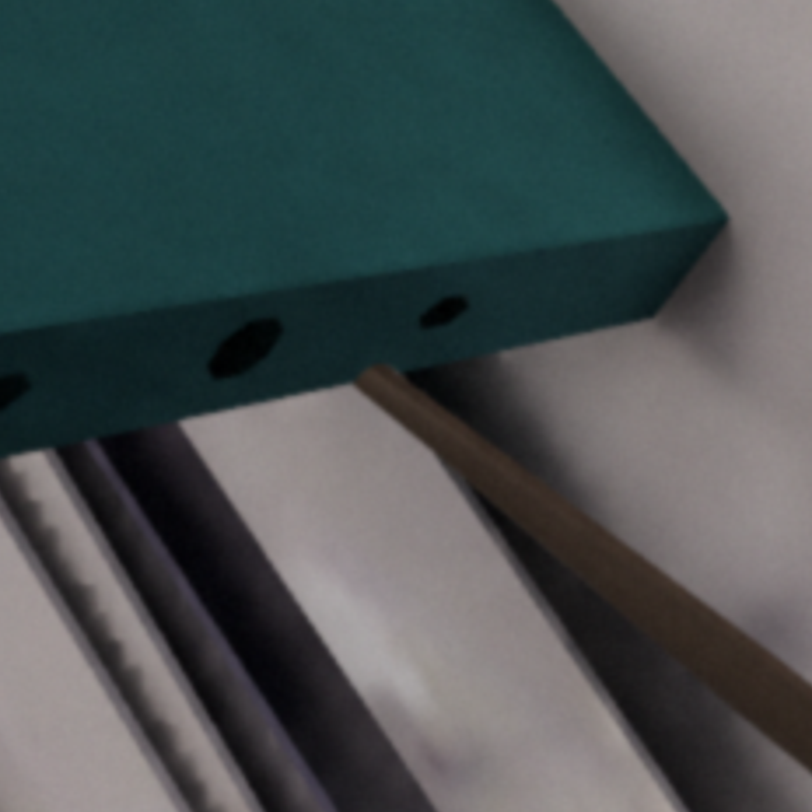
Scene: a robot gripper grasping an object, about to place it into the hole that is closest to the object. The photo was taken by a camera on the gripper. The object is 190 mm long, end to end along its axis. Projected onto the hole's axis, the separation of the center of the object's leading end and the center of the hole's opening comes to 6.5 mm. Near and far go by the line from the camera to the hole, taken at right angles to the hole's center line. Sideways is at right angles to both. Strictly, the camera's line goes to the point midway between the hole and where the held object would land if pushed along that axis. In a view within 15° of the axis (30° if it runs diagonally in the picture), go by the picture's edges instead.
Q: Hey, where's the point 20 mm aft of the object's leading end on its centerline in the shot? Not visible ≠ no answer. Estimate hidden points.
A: [585, 547]
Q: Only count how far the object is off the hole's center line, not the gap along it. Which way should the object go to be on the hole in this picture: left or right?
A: left
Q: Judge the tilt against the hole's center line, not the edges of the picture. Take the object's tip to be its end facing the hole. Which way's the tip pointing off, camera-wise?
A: Toward the camera.
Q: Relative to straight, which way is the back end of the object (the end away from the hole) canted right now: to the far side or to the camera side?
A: Far side
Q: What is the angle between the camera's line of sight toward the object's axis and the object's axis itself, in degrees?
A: 69.5
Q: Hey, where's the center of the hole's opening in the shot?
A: [245, 348]
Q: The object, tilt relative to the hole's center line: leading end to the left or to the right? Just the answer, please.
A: Left
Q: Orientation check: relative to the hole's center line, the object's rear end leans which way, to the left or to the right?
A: Right
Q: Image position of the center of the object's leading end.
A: [370, 374]
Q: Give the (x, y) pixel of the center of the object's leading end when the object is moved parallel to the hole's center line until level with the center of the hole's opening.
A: [318, 308]
